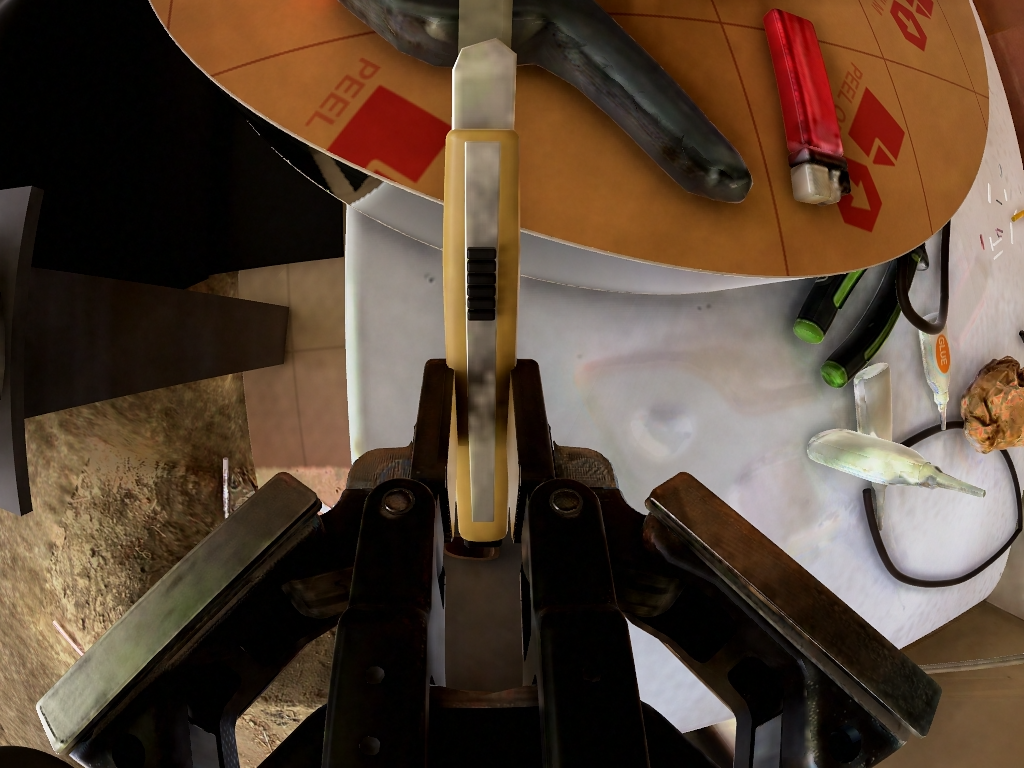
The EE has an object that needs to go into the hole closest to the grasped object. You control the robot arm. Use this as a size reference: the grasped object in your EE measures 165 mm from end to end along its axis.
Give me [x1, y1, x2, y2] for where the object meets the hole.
[380, 410, 630, 660]
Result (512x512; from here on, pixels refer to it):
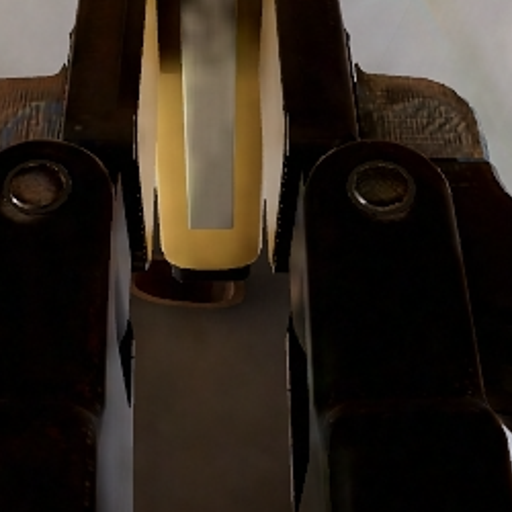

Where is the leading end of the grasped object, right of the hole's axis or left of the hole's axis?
right

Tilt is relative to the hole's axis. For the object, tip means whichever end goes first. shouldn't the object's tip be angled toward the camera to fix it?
yes

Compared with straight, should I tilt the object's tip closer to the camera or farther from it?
Closer to the camera.

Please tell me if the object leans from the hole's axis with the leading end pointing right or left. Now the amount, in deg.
7 degrees right

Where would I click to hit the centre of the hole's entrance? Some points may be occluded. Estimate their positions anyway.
(183, 280)

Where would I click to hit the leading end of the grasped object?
(211, 268)

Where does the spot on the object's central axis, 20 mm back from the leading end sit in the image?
(210, 183)

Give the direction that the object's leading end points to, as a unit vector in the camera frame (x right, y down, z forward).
[-0.03, 0.82, 0.58]

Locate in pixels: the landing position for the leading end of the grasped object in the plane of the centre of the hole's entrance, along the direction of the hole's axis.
(208, 286)
